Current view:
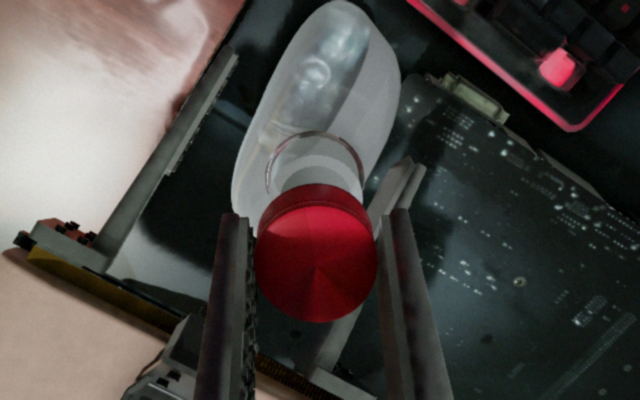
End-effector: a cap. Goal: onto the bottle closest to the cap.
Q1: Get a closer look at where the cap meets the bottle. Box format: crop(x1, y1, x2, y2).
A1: crop(170, 50, 440, 320)
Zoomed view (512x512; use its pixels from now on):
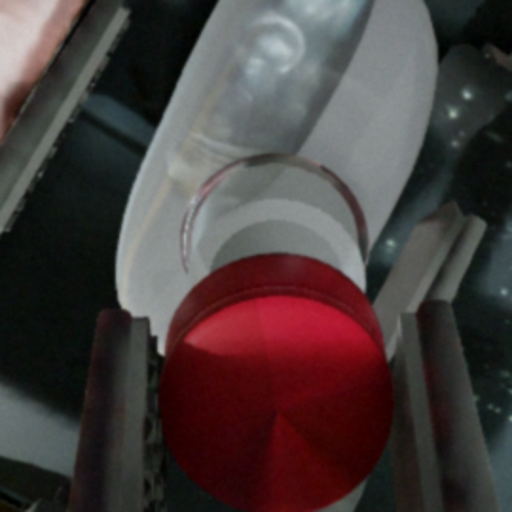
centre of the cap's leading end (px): [276, 359]
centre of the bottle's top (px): [276, 285]
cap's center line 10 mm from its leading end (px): [277, 386]
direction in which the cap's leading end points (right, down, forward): [-0.02, -0.30, 0.95]
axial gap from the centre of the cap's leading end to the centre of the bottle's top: 6.8 mm
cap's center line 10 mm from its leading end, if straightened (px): [276, 390]
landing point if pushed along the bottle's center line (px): [275, 340]
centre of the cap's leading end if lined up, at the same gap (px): [276, 302]
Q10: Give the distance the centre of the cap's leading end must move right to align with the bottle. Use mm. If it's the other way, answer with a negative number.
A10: +0.4
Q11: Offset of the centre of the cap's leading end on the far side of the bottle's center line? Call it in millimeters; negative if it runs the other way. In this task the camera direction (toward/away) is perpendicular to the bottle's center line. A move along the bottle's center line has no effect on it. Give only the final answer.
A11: +8.3
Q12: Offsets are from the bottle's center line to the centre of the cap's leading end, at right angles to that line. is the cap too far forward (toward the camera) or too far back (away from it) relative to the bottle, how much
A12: too far back, 8.3 mm
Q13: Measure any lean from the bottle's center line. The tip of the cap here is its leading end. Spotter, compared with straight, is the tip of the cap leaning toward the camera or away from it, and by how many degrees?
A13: Away from the camera, 3.1°
